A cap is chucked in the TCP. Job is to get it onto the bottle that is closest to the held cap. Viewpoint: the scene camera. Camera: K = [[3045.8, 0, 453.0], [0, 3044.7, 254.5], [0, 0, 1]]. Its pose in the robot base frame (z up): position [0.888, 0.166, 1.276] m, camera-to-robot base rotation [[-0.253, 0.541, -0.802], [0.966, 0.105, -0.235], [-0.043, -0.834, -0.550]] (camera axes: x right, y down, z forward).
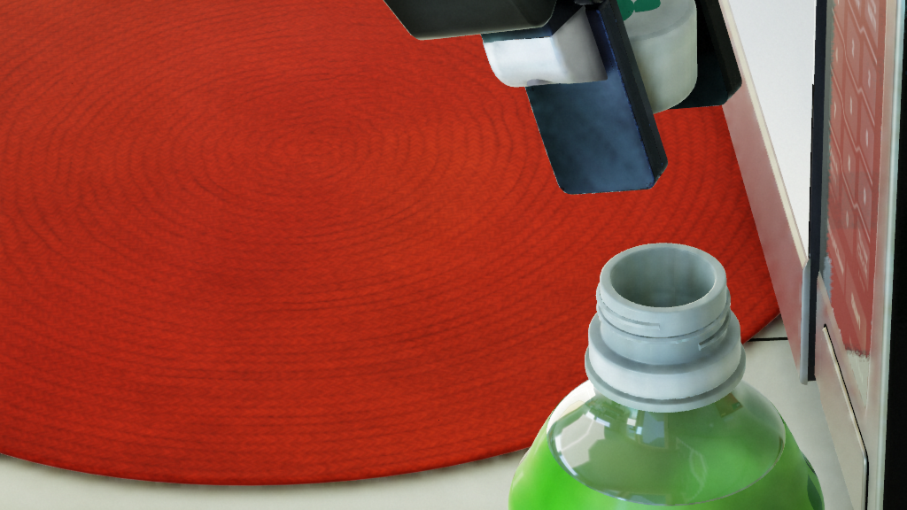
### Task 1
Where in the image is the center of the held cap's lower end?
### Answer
[619, 82]

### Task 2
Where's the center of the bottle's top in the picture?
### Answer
[663, 276]

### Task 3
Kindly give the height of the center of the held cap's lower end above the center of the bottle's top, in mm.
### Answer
43.2 mm

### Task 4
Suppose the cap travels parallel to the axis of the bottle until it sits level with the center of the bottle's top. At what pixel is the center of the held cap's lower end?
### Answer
[622, 269]

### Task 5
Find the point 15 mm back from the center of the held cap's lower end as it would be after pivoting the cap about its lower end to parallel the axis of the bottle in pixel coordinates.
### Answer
[618, 13]

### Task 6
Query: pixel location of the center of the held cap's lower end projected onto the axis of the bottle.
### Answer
[662, 89]

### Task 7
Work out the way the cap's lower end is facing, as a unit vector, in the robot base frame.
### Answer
[0.00, 0.00, -1.00]

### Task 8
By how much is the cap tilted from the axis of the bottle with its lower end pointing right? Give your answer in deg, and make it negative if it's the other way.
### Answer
0

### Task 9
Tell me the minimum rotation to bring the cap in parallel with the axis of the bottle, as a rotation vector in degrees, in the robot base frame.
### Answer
[0, 0, 0]

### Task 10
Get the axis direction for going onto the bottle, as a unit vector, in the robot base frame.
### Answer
[0.00, 0.00, -1.00]

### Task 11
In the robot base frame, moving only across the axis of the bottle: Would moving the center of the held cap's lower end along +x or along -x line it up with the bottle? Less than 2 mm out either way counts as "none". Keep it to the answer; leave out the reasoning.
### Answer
none

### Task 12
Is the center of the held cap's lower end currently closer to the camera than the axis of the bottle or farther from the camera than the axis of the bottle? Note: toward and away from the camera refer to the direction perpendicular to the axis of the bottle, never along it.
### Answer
Farther

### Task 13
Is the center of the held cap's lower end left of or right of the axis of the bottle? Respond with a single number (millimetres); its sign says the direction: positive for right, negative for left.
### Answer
-8.2

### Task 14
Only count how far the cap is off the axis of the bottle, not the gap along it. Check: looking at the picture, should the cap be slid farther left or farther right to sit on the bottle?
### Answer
Farther right

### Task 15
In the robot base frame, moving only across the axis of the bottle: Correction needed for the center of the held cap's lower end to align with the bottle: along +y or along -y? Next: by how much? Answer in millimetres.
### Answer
+y, 8.6 mm
